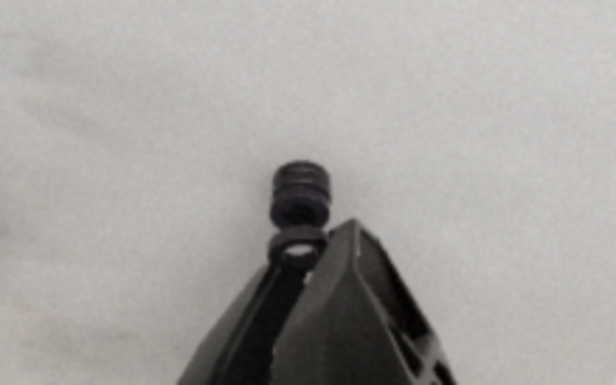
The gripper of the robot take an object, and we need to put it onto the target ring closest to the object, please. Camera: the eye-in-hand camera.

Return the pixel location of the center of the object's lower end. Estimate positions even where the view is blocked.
[298, 244]
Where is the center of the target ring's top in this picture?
[299, 216]
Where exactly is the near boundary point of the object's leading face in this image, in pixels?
[299, 224]
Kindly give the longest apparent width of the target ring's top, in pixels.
61 px
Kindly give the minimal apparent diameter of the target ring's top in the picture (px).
40 px
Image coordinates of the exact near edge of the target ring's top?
[299, 195]
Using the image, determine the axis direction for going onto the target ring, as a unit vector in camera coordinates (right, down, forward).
[0.03, -0.79, 0.61]
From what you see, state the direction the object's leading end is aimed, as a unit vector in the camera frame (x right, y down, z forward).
[-0.08, -0.83, 0.55]
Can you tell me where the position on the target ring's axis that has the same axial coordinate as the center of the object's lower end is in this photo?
[298, 263]
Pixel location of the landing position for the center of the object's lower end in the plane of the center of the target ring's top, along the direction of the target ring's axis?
[299, 196]
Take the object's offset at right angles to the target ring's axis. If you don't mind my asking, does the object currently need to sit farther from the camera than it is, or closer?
farther
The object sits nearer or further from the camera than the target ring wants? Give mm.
Nearer, 4.5 mm.
